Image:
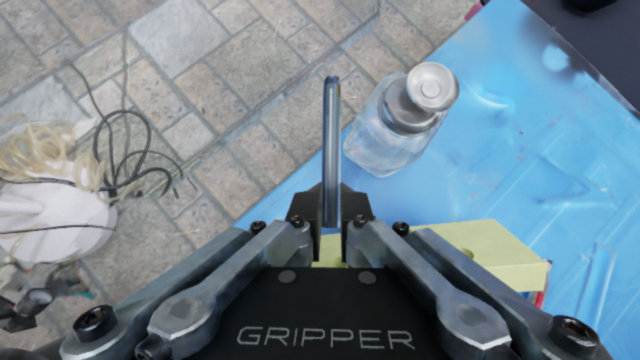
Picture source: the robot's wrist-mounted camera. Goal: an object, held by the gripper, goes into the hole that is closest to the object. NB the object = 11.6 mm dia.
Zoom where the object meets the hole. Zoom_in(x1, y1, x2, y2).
zoom_in(260, 150, 400, 290)
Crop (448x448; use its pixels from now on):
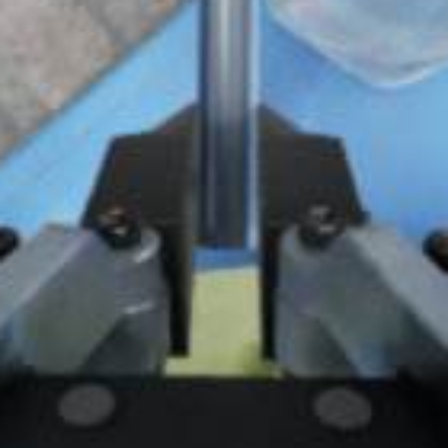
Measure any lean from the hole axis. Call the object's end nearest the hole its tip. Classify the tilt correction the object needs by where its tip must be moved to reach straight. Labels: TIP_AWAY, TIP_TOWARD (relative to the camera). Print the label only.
TIP_AWAY
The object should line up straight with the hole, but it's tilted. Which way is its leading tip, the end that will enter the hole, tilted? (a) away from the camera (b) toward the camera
b
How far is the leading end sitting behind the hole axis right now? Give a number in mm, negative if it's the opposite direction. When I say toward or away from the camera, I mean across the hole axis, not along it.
-0.2
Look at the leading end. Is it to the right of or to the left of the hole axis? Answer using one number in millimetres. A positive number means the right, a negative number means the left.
0.3
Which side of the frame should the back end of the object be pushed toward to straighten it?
Left
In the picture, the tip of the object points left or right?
left
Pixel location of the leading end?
(226, 245)
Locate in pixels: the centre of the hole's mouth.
(245, 364)
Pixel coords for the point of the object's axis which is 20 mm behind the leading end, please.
(227, 138)
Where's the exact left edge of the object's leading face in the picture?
(195, 244)
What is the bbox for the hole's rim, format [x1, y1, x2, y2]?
[211, 342, 280, 388]
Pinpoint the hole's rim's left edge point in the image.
(210, 370)
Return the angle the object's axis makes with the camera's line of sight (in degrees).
82
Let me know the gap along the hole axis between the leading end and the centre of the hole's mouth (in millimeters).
27.2
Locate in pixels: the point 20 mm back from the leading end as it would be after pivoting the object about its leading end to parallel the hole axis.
(210, 147)
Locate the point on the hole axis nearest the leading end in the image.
(225, 245)
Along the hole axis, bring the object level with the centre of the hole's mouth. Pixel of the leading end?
(246, 364)
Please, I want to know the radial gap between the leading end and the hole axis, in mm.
0.3
